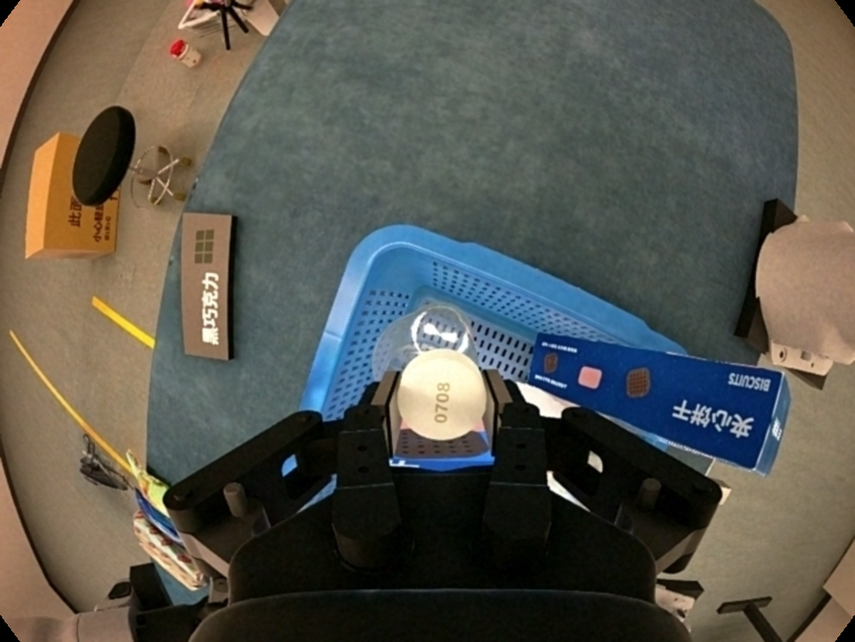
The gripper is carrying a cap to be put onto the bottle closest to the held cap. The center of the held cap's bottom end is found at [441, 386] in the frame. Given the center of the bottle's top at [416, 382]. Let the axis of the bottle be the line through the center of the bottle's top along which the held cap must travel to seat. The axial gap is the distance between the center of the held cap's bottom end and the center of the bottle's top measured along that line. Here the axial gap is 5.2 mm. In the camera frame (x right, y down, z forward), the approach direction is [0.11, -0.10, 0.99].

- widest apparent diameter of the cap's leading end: 82 px
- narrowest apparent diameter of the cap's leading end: 74 px
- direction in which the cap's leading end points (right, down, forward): [0.03, -0.23, 0.97]
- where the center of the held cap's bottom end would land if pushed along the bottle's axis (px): [442, 383]
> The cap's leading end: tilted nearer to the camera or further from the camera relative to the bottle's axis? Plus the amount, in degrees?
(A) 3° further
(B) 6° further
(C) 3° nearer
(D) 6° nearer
D
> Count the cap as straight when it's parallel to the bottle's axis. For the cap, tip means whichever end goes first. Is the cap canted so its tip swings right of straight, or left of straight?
Left
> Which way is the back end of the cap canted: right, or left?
It's canted right.
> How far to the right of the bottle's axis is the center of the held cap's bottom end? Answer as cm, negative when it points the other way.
+1.1
